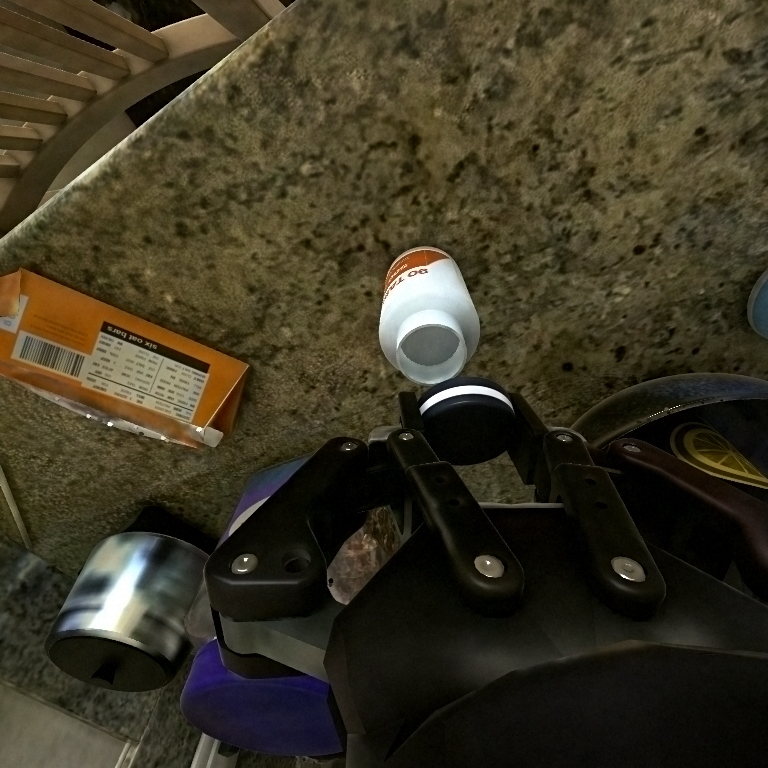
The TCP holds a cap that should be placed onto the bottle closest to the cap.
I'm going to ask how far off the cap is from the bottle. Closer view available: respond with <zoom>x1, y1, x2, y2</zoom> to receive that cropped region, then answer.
<zoom>340, 270, 560, 490</zoom>
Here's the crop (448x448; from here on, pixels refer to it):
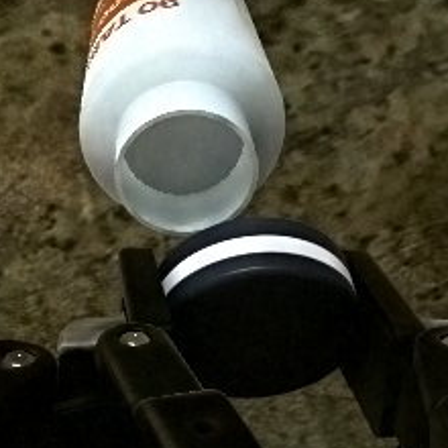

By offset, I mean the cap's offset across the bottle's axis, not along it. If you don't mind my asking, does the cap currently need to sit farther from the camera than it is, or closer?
closer

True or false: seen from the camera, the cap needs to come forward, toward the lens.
True

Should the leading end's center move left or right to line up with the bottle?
left

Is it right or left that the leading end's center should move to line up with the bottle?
left

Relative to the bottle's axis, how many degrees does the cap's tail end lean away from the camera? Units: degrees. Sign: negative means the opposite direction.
12

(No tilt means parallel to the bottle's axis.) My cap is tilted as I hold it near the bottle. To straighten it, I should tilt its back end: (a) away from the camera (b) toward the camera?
b
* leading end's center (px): (248,286)
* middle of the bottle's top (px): (186,175)
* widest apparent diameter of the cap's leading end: 197 px
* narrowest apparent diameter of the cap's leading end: 129 px
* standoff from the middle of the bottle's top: 22.8 mm
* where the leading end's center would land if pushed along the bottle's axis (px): (236,228)
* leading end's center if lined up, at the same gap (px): (192,229)
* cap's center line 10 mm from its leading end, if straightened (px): (254,316)
